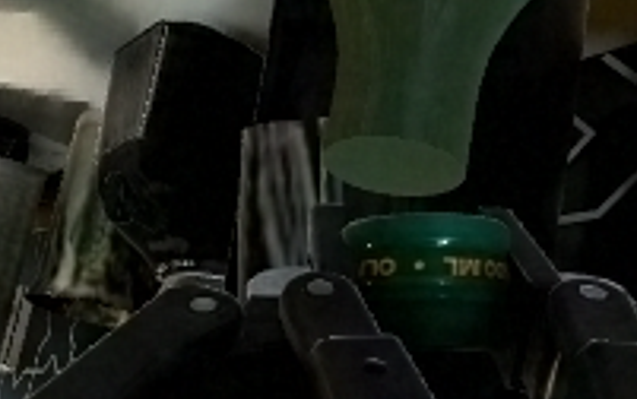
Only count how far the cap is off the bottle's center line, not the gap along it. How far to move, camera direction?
13.6 mm toward the camera.
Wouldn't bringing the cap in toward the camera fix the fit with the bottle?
Yes
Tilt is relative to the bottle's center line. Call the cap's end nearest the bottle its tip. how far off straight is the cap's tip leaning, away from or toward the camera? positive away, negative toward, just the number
-9°
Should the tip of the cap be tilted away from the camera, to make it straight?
Yes
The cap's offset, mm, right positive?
7.3 mm
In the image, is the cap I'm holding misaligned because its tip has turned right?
No
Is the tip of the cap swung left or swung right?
It's swung left.
